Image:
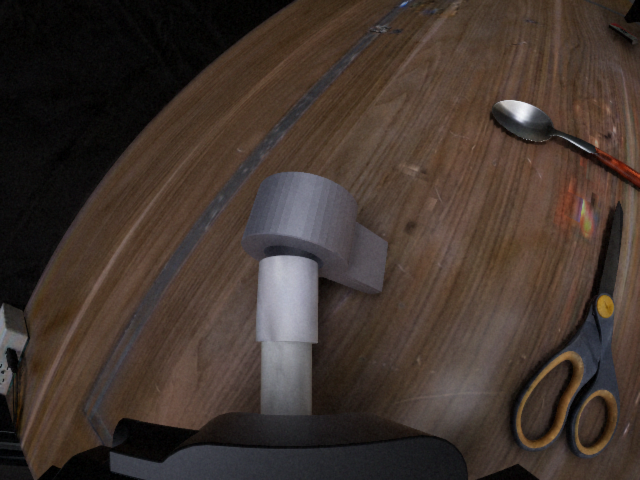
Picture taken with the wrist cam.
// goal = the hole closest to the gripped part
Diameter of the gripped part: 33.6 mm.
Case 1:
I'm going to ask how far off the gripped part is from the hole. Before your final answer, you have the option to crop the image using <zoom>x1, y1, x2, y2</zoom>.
<zoom>170, 190, 400, 420</zoom>
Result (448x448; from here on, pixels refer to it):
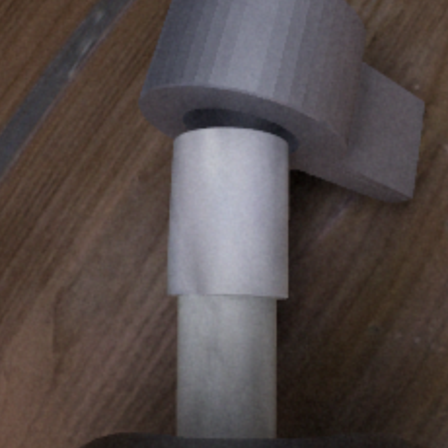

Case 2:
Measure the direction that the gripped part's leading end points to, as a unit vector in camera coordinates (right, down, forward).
[0.00, -0.93, 0.37]

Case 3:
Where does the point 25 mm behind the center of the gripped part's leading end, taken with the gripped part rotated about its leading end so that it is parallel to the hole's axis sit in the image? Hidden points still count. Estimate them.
[210, 227]

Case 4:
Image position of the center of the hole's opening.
[240, 133]

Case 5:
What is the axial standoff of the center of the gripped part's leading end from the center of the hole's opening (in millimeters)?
3

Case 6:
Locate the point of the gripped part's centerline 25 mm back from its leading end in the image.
[228, 229]

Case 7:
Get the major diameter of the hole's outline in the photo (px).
119

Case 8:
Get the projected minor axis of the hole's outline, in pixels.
39

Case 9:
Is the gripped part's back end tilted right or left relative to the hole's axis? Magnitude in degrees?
11.6° right

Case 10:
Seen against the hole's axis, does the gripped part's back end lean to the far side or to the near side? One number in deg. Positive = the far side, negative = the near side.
0.4

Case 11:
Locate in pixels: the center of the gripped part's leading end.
[231, 145]

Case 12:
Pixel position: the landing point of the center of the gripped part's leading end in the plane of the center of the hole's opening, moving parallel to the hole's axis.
[233, 134]

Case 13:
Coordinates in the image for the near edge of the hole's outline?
[246, 113]

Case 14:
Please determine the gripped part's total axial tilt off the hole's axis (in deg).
11.6
